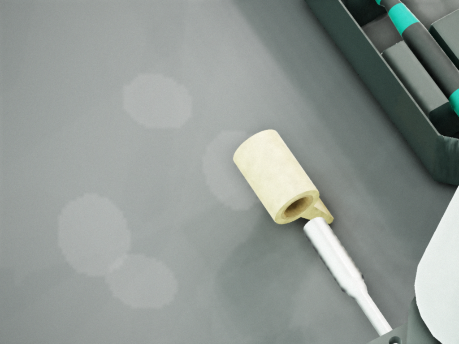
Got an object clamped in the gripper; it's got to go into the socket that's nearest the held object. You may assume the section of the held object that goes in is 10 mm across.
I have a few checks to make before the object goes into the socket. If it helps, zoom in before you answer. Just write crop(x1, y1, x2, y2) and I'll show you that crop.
crop(250, 180, 400, 330)
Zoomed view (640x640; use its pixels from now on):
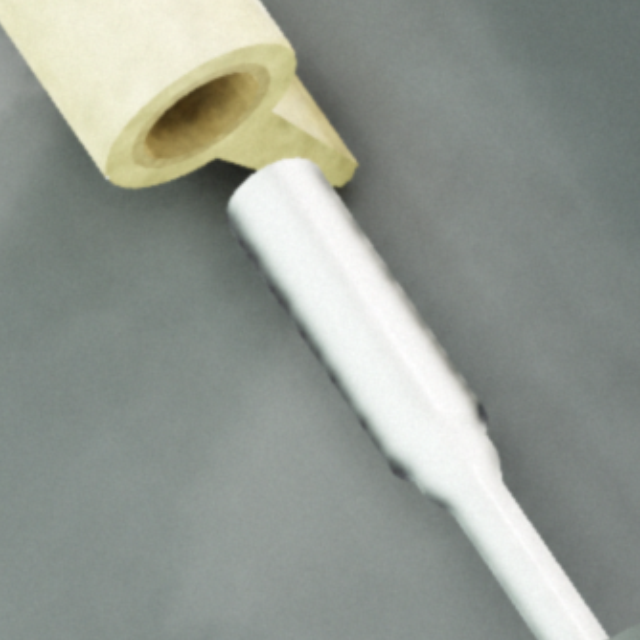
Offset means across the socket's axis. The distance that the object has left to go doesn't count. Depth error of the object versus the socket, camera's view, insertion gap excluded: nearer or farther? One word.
farther
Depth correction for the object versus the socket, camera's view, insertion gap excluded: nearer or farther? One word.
nearer
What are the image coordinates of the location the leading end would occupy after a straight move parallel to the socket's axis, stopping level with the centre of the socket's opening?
(217, 117)
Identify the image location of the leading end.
(273, 197)
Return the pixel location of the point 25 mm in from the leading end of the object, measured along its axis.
(401, 386)
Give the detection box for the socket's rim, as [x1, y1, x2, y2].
[144, 72, 258, 159]
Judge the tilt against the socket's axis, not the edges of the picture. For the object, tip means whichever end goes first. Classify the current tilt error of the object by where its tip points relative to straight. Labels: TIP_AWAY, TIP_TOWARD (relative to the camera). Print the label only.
TIP_AWAY
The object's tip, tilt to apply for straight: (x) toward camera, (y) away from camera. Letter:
x
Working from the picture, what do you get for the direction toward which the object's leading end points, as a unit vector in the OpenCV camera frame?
[-0.43, -0.66, 0.62]
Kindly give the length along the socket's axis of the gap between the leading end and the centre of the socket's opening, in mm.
9.8 mm
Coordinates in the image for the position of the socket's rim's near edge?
(186, 94)
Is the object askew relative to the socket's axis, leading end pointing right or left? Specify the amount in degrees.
Right, 1°
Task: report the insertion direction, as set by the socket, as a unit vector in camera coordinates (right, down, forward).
[-0.51, -0.75, 0.42]
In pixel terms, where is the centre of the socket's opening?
(201, 116)
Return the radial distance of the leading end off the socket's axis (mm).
2.7 mm
